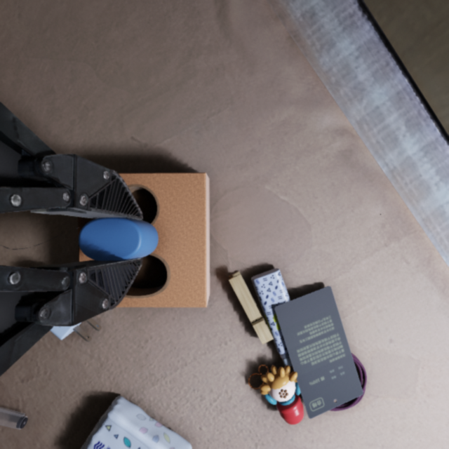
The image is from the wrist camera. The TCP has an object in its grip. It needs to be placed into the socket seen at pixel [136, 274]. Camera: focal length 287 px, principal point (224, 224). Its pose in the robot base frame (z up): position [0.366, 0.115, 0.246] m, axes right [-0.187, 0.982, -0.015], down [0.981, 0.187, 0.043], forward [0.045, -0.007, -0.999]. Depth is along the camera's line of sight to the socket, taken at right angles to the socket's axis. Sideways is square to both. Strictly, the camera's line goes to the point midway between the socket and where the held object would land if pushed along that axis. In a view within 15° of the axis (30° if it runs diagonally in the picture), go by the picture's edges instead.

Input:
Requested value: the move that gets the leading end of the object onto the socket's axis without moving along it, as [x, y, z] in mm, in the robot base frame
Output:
[25.8, 8.2, 0.0]
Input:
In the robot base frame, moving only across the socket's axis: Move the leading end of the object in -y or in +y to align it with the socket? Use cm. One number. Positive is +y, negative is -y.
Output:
0.8
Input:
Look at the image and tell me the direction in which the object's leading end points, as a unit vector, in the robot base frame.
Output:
[0.09, 0.04, -1.00]
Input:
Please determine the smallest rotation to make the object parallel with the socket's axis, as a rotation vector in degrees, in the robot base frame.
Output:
[-2, 5, 0]
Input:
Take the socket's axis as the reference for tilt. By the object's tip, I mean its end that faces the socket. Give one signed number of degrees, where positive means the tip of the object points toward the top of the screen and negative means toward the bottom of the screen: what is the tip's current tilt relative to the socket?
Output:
-5
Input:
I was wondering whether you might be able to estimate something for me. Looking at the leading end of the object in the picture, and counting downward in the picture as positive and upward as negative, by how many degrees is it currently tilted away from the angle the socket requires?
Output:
+5°
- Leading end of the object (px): (129, 239)
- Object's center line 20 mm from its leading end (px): (118, 239)
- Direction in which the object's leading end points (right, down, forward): [0.04, 0.05, 1.00]
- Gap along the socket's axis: 0.5 cm
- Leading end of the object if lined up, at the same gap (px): (134, 276)
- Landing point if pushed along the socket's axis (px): (132, 238)
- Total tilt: 5°
